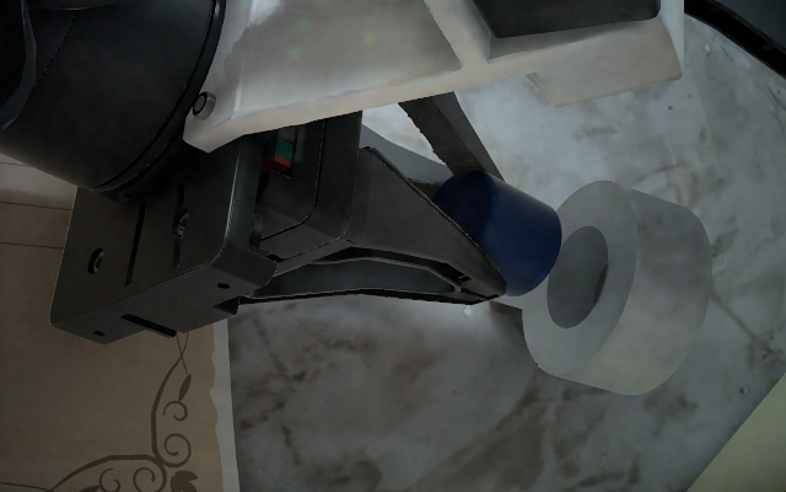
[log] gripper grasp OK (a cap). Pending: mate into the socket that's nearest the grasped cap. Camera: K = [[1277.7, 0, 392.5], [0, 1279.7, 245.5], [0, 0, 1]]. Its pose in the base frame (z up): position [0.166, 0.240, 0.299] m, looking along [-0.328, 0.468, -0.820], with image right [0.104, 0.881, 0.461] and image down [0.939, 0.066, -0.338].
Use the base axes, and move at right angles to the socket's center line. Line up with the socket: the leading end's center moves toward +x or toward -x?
+x

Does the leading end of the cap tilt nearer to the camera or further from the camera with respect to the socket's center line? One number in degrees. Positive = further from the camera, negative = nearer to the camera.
13

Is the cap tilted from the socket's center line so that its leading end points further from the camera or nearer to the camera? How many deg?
further, 13 degrees

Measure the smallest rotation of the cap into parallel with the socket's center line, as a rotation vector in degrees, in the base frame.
[14, -3, 0]

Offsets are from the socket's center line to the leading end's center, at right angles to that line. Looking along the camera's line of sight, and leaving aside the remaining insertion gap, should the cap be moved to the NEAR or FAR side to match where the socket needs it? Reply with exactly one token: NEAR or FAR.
NEAR

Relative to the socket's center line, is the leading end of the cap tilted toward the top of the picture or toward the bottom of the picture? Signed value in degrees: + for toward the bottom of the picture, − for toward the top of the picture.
7

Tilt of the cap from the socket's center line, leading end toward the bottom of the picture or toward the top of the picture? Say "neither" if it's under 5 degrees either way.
down

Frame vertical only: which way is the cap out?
Toward the top

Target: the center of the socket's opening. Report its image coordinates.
(576, 276)

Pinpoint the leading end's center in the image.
(524, 249)

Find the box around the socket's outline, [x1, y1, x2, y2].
[546, 225, 608, 328]

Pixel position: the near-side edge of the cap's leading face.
(556, 260)

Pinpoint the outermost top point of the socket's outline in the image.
(592, 226)

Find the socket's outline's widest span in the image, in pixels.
106 px

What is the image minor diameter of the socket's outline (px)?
55 px

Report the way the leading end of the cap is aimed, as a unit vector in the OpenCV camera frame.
[0.74, 0.34, 0.58]

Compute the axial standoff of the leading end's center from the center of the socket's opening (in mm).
14.5 mm

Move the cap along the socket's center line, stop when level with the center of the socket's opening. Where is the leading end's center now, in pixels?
(570, 263)
